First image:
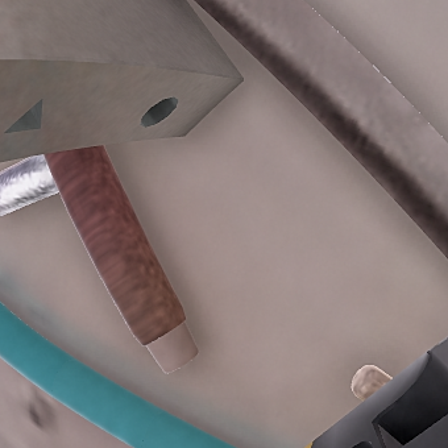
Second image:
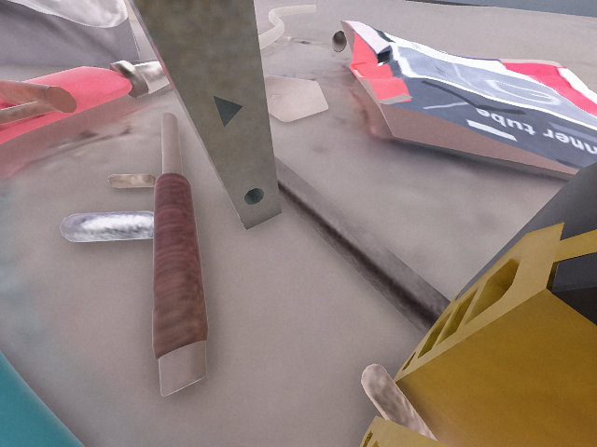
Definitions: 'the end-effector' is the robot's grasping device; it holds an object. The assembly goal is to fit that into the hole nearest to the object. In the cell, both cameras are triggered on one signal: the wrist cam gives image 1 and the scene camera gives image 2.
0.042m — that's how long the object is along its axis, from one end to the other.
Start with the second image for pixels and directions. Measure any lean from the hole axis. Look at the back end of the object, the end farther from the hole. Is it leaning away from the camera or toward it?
Away
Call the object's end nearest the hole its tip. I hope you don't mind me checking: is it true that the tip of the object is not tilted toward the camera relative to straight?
No
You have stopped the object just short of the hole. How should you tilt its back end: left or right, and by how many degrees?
Left, 3°
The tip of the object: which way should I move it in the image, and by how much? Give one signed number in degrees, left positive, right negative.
-3°
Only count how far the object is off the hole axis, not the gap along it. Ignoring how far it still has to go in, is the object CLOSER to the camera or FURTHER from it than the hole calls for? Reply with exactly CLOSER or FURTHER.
FURTHER
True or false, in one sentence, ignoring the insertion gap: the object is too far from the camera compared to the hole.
True, it is too far from the camera.
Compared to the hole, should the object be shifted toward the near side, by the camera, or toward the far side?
Toward the near side, 2.6 mm.
